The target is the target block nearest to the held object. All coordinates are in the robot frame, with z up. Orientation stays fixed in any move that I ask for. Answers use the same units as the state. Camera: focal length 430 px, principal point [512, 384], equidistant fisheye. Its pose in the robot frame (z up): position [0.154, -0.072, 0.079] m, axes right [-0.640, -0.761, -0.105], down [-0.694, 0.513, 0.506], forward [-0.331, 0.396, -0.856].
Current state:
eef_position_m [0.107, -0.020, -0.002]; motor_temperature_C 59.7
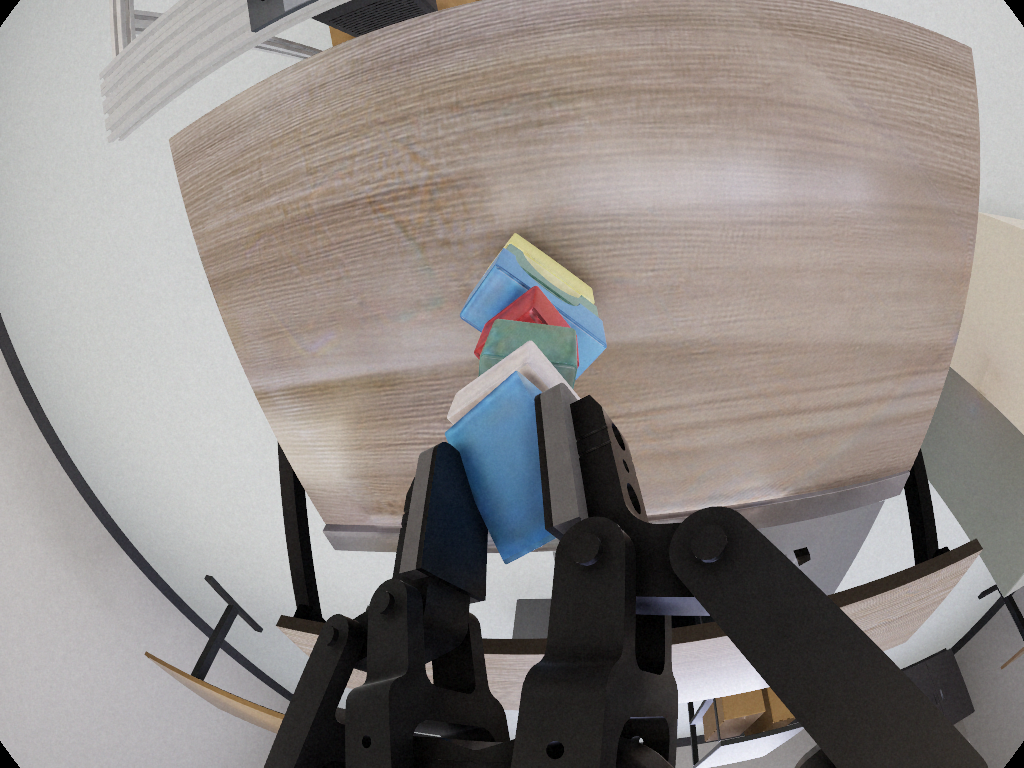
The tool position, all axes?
[0.107, -0.020, -0.002]
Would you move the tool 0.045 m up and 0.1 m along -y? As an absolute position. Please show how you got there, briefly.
Now at [0.107, -0.020, -0.002]
Move by [0.000, -0.100, 0.045]
x: 0.107 + 0.000 = 0.107
y: -0.020 - 0.100 = -0.120
z: -0.002 + 0.045 = 0.043
Answer: [0.107, -0.120, 0.043]
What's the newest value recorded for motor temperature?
59.7 C
